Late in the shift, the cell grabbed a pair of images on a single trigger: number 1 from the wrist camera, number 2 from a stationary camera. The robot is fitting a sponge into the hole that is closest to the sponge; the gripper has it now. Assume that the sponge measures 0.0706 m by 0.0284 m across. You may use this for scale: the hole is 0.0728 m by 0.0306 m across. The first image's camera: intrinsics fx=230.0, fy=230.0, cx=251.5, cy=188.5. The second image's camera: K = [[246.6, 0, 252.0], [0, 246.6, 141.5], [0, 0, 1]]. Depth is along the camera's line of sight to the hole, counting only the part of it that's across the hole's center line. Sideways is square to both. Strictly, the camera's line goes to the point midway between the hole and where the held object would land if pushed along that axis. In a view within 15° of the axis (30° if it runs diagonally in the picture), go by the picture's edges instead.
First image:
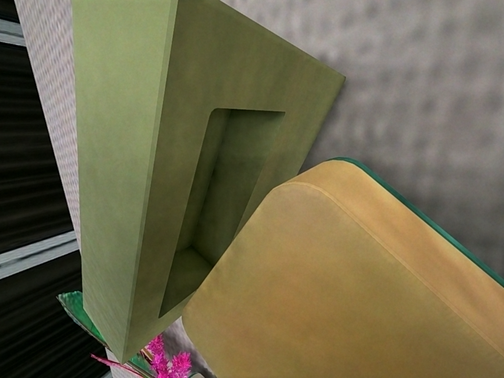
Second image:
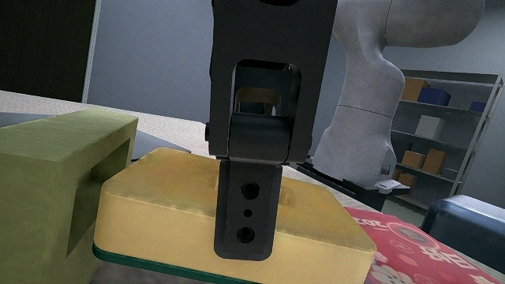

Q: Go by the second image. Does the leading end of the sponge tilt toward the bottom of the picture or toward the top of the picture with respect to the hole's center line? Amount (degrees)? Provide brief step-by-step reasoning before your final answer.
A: Leading end at [130, 186]
50 mm back along its center line: [227, 208]
If it were straight, that would be at [227, 200]
The difference has a component of 8.0 px toward the bottom of the picture
At about 1.93 px/mm, that's 8.0 / 1.93 = 4.1 mm
Its back end leans asin(4.1 / 50) = 5° that way, so its leading end points toward the top of the picture
Answer: 5 degrees up

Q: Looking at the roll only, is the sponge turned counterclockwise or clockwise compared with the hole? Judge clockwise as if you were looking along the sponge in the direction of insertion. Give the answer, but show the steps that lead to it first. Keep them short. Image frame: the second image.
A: Across its leading end, its midline runs from [126, 211] to [135, 160]
Matched to the hole, that would run from [125, 212] to [135, 159]
So it's rolled about 2° counterclockwise
Answer: Counterclockwise

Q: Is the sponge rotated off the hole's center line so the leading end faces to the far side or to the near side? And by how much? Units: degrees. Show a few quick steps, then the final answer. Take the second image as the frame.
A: If it were straight, the sponge would be seen about 82° from end-on
It's seen about 72° from end-on
Its back end leans 82 - 72 = 10° to the near side, so its leading end points to the far side
Answer: 10 degrees to the far side
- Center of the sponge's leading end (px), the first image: [244, 242]
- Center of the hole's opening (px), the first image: [216, 224]
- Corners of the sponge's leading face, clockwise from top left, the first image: [275, 179], [328, 154], [232, 268], [176, 315]
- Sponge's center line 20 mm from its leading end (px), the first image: [294, 297]
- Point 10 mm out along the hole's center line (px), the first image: [240, 244]
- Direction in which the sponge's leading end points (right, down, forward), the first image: [-0.68, -0.68, 0.27]
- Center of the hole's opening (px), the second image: [107, 181]
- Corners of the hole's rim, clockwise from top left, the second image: [77, 179], [130, 136], [122, 182], [65, 259]
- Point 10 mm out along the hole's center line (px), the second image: [129, 184]
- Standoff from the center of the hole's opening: 10.7 mm
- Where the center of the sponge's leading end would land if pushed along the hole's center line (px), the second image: [107, 183]
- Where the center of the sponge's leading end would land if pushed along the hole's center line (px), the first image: [219, 221]

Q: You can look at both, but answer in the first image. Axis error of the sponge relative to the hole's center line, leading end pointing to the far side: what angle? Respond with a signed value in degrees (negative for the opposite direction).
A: -8

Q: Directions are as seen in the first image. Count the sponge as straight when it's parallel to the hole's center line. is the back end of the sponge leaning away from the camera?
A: yes
